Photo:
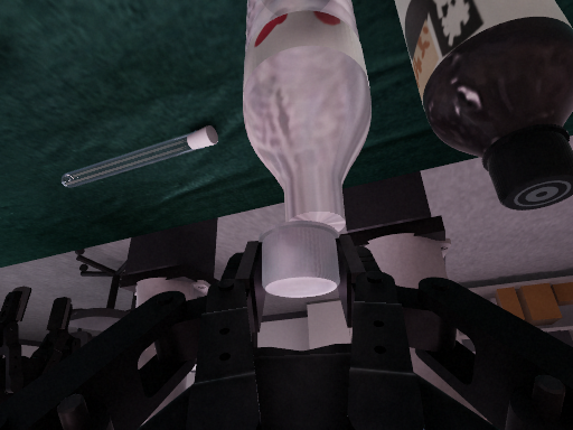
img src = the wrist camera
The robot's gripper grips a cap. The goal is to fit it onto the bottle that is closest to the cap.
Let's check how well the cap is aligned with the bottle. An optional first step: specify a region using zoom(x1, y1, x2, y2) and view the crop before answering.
zoom(180, 150, 360, 330)
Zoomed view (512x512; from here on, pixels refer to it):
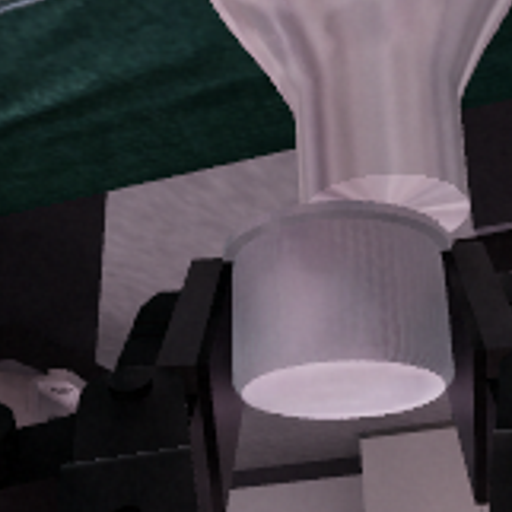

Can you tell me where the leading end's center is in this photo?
[336, 250]

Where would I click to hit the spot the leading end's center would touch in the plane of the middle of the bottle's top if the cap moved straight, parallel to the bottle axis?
[334, 218]

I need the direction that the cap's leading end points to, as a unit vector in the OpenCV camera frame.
[-0.03, -0.88, 0.46]

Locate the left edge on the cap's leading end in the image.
[224, 257]

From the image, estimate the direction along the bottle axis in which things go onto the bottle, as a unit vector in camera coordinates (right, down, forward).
[-0.03, -0.88, 0.47]

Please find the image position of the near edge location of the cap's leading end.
[330, 199]

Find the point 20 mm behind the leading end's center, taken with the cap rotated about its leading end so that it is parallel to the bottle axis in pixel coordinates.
[343, 378]

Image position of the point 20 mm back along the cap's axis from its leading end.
[342, 378]

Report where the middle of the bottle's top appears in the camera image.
[385, 215]
